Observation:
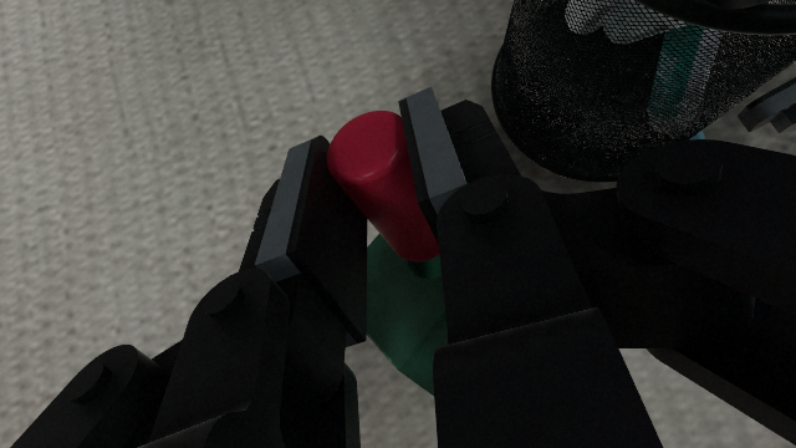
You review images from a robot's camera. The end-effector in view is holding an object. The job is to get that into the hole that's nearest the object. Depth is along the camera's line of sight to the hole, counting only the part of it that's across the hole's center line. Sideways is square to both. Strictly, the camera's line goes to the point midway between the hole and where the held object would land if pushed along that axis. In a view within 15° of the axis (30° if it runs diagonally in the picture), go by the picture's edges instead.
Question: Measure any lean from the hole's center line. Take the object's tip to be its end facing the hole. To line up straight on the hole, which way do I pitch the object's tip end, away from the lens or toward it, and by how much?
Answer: Toward the lens, 14.3°

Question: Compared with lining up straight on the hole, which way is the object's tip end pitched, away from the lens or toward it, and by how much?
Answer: Away from the lens, 14.3°

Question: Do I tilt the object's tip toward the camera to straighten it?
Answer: Yes.

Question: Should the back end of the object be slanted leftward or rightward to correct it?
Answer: It should be slanted leftward.

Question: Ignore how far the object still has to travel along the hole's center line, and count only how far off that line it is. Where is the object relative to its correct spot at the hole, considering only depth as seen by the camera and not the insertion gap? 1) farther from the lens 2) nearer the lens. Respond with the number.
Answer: 1
